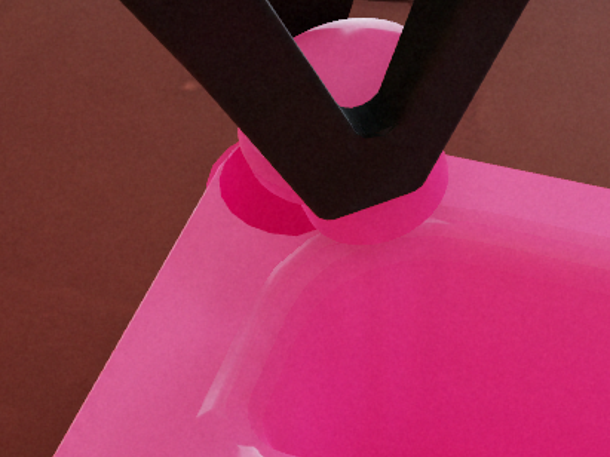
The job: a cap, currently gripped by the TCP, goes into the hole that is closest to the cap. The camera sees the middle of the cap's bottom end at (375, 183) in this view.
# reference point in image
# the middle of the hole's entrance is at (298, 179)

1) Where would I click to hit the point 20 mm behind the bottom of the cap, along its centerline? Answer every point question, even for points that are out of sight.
(335, 90)

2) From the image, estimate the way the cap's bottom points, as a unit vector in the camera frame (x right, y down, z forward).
[0.23, 0.57, 0.79]

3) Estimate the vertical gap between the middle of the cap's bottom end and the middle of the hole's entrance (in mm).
4.7 mm

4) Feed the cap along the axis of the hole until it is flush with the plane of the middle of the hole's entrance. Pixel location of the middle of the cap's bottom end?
(374, 207)

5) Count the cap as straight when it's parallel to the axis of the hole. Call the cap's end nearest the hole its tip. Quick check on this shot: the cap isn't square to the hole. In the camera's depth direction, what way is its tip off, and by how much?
Away from the camera, 7°

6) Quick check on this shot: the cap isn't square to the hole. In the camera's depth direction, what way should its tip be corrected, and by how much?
Toward the camera, 7°

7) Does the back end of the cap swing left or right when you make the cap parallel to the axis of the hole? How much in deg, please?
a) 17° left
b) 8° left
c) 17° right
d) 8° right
c

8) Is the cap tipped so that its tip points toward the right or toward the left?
Its tip points toward the right.

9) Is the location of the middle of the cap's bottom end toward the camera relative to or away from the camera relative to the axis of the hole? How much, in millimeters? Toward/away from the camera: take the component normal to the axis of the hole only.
toward, 5.9 mm

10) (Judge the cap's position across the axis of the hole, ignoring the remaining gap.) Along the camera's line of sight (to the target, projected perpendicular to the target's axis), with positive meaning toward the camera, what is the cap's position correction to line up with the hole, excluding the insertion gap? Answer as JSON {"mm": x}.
{"mm": -5.9}

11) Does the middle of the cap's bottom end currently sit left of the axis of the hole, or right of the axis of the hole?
right

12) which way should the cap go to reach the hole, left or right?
left

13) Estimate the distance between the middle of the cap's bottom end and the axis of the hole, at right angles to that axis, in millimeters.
12.9 mm
